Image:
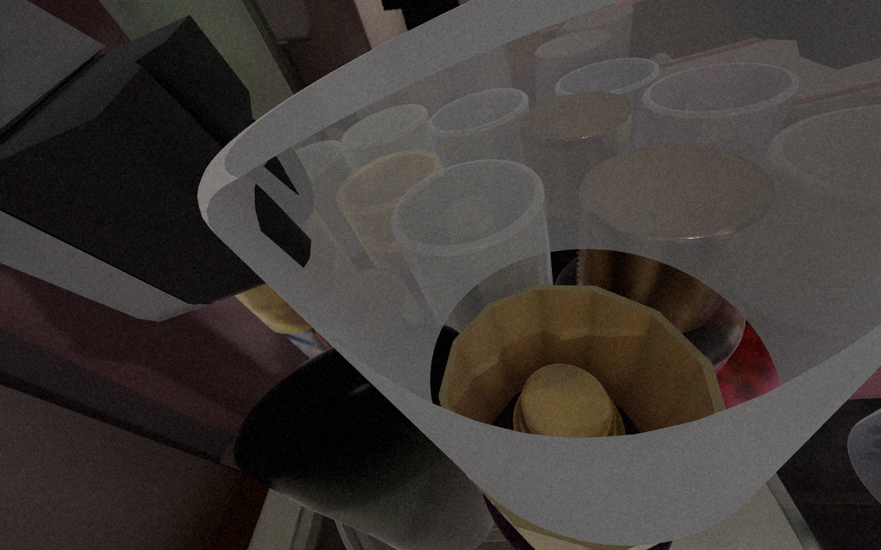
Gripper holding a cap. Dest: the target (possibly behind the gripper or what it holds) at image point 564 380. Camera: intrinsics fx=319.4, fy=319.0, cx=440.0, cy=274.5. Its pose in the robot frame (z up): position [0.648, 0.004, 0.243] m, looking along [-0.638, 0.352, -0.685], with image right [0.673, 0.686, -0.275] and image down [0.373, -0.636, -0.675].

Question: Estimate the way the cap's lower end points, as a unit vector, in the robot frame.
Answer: [0.09, 0.03, -1.00]
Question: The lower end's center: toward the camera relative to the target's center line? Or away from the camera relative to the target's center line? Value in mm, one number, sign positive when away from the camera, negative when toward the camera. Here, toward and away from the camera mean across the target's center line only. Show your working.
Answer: Lower end at [570, 351], target at [564, 380]
Gap along the axis ≈ 3.8 mm
Pushed straight on, it lands at [570, 362]
Its miss has a component of 19.0 px away from the camera
Scale that way ≈ 5.51 px/mm
Offset = 19.0 / 5.51 = 3.4 mm
=> +3.4
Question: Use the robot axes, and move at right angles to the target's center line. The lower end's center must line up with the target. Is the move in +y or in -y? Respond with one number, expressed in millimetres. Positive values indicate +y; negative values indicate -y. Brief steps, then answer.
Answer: Move right ≈ -1.0 mm, along [0.86, 0.51, 0.00]
Move away from the camera ≈ -3.4 mm, along [-0.51, 0.86, 0.00]
y: -1.0 × 0.51 + -3.4 × 0.86 = -3.4 mm
=> -3.4
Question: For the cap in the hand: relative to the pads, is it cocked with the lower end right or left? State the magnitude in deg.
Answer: Right, 2 degrees
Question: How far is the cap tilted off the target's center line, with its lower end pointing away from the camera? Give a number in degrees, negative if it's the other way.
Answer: -1
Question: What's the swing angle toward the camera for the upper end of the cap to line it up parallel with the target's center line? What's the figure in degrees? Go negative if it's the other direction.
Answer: +1
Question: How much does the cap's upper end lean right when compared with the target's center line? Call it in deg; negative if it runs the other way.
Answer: -5
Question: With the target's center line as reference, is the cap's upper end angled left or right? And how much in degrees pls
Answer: Left, 5 degrees
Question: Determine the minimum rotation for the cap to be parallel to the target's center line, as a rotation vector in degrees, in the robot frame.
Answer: [-2, 5, 0]
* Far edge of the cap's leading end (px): [569, 250]
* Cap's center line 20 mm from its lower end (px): [555, 264]
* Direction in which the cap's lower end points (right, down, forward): [0.35, 0.69, 0.64]
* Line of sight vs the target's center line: 25 degrees
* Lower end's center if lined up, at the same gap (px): [563, 370]
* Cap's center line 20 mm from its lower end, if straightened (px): [570, 265]
